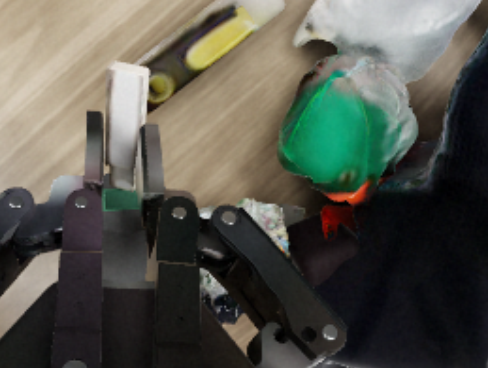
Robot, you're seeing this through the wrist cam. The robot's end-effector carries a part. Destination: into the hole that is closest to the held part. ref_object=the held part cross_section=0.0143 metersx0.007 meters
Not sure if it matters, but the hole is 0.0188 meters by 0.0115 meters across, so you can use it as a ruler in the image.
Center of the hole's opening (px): (126, 199)
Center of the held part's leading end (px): (122, 185)
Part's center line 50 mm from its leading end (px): (128, 87)
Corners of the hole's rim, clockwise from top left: (105, 191), (145, 189), (148, 207), (105, 209)
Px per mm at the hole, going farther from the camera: 1.6
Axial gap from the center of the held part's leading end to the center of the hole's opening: 8.0 mm
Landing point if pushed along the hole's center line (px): (122, 199)
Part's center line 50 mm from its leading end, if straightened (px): (122, 85)

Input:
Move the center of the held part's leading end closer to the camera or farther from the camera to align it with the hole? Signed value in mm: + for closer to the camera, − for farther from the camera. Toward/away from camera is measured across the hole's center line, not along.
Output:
0.1

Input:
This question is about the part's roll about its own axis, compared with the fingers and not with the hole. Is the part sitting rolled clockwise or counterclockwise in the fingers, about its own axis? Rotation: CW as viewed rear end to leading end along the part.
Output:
Clockwise

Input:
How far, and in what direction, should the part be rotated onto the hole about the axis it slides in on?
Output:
24 degrees counterclockwise

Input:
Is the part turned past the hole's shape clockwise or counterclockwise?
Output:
clockwise

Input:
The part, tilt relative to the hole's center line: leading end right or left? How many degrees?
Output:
Left, 2°

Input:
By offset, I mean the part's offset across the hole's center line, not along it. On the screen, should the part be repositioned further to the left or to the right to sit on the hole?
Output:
It should be repositioned further to the right.

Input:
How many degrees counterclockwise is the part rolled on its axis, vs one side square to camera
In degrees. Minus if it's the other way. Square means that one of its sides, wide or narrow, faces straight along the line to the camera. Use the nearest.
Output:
-19
